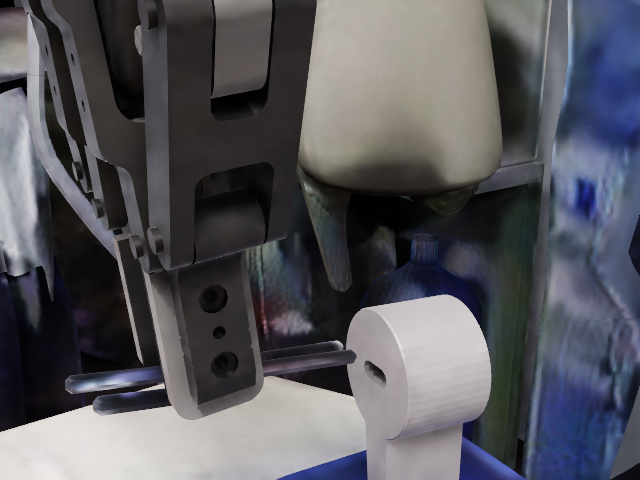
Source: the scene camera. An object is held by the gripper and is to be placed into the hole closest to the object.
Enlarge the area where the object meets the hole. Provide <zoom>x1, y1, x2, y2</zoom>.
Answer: <zoom>210, 240, 410, 440</zoom>
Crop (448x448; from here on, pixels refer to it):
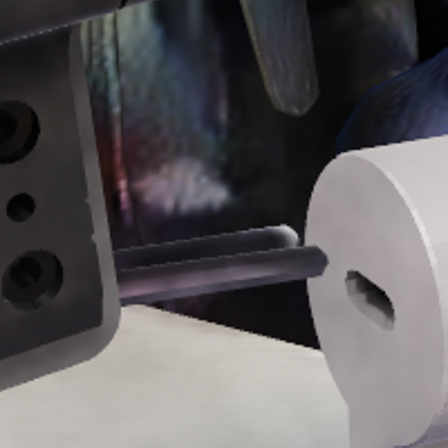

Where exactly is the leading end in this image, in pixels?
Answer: (310, 249)

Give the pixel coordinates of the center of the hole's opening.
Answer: (369, 299)

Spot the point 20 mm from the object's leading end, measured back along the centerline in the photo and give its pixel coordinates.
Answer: (158, 271)

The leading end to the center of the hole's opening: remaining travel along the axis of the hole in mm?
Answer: 8.4 mm

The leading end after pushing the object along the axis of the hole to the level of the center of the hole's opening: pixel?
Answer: (371, 237)

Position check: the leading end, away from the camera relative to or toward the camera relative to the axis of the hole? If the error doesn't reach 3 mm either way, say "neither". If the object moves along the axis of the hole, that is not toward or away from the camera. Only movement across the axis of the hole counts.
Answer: Toward

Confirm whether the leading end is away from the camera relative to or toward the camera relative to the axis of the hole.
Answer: Toward

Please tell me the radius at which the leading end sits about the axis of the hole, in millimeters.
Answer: 8.4 mm
